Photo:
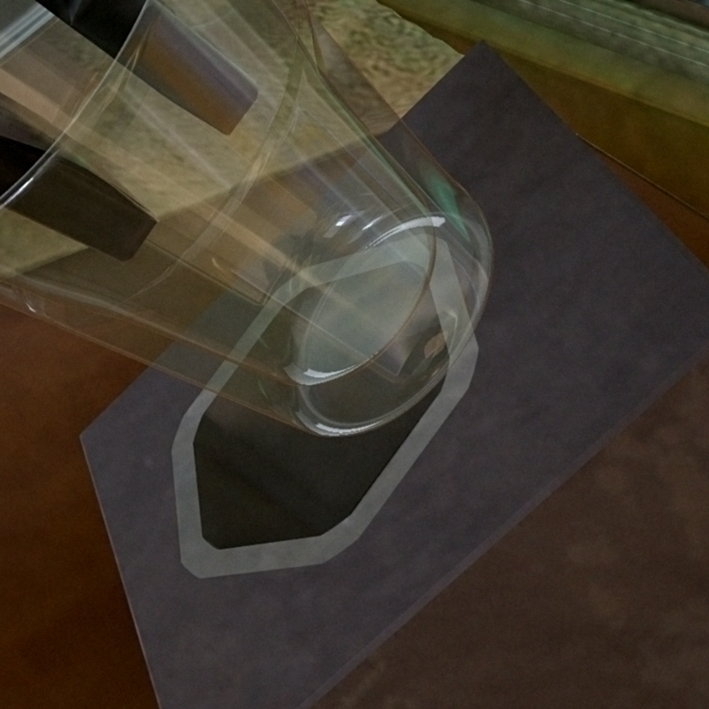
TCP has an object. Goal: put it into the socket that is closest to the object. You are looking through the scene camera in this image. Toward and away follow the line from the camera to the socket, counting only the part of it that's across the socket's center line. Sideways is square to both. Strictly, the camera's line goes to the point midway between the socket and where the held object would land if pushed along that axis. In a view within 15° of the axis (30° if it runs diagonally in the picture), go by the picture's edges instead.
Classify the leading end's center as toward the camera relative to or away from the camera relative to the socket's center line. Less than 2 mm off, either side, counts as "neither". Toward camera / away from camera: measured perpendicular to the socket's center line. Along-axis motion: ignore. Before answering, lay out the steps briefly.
Leading end at [388, 317], socket at [312, 403]
Gap along the axis ≈ 3.5 mm
Pushed straight in, it lands at [405, 332]
Its miss has a component of 25.5 px toward the camera
Scale that way ≈ 4.31 px/mm
Offset = 25.5 / 4.31 = 5.9 mm
=> toward

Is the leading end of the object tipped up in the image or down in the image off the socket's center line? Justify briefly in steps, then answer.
Leading end at [388, 317]
50 mm back along its center line: [96, 101]
If it were straight, that would be at [109, 74]
The difference has a component of 29.3 px down in the image
At about 8.95 px/mm, that's 29.3 / 8.95 = 3.3 mm
Its tail end leans asin(3.3 / 50) = 4° that way, so its leading end points up in the image
=> up
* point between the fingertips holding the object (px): [144, 131]
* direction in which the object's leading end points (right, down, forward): [0.71, 0.45, 0.55]
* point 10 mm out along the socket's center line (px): [262, 363]
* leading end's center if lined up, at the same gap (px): [295, 389]
